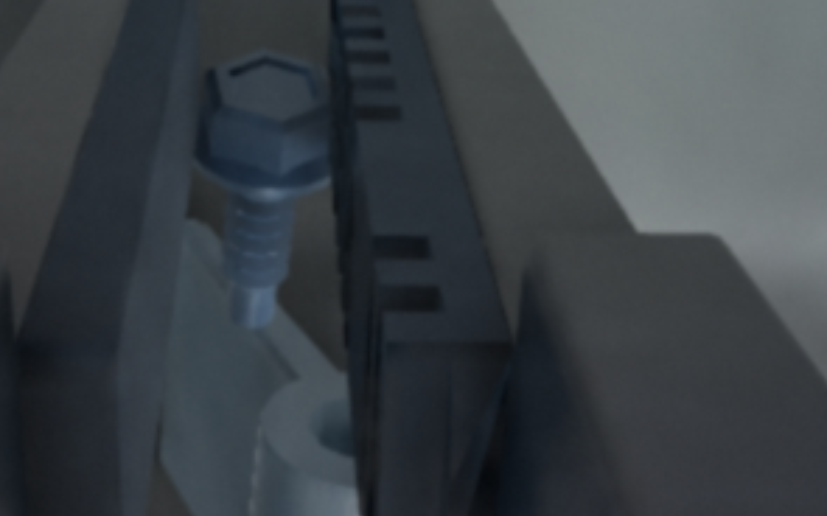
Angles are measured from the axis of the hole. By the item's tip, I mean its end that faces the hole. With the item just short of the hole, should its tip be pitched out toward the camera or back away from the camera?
Out toward the camera
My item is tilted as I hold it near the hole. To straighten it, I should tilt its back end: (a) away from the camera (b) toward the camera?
a
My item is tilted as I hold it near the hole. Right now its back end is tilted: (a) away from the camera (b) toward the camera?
b
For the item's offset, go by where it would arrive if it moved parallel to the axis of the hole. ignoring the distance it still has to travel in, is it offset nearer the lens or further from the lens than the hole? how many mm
nearer the lens, 2.9 mm
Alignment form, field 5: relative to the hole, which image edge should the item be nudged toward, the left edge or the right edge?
Right edge
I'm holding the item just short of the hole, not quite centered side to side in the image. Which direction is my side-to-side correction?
Rightward.
